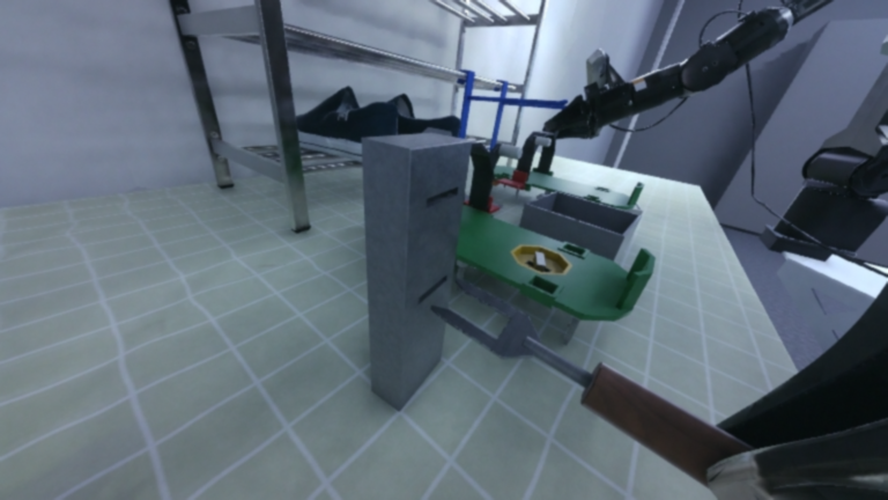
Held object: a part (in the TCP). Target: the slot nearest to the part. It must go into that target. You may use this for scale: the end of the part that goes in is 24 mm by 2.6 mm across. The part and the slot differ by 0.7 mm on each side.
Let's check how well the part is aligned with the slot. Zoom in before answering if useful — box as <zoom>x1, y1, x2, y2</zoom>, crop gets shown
<zoom>380, 130, 680, 430</zoom>
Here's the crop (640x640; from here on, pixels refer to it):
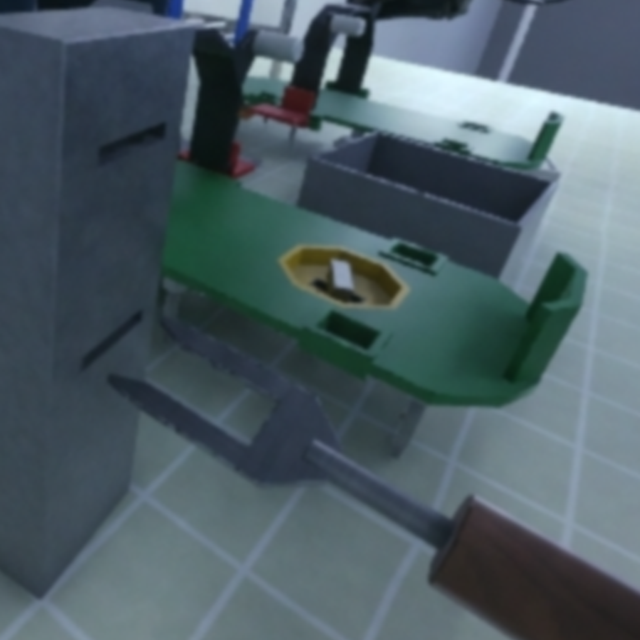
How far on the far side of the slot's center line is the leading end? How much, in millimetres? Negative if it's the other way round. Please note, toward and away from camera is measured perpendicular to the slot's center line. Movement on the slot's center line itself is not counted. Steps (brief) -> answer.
Leading end at (135, 347), slot at (114, 338)
Gap along the axis ≈ 6.1 mm
Pushed straight in, it lands at (114, 337)
Its miss has a component of 0.4 px away from the camera
Scale that way ≈ 1.63 px/mm
Offset = 0.4 / 1.63 = 0.2 mm
Final answer: 0.2
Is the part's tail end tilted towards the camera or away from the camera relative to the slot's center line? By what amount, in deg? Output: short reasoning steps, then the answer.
If it were straight, the part would be seen about 69° from end-on
It's seen about 66° from end-on
Its tail end leans 69 - 66 = 3° towards the camera, so its leading end points away from the camera
Final answer: 3° towards
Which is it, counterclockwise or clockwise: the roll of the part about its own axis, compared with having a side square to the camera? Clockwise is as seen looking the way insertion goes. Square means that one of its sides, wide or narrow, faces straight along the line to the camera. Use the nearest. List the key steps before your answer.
Across its leading end, its midline runs from (106, 380) to (162, 316)
Square to the camera, that would run from (111, 387) to (159, 307)
So it's rolled about 25° clockwise
Final answer: Clockwise
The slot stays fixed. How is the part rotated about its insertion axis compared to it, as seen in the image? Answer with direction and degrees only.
counterclockwise 21 degrees
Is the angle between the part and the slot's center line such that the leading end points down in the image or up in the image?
Up
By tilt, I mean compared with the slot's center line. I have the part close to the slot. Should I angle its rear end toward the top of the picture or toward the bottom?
Top
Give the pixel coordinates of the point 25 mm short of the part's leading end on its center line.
(223, 400)
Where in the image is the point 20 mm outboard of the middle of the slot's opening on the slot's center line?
(185, 371)
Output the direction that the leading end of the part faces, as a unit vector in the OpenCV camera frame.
[-0.78, -0.40, 0.48]
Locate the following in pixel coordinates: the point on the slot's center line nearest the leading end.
(134, 347)
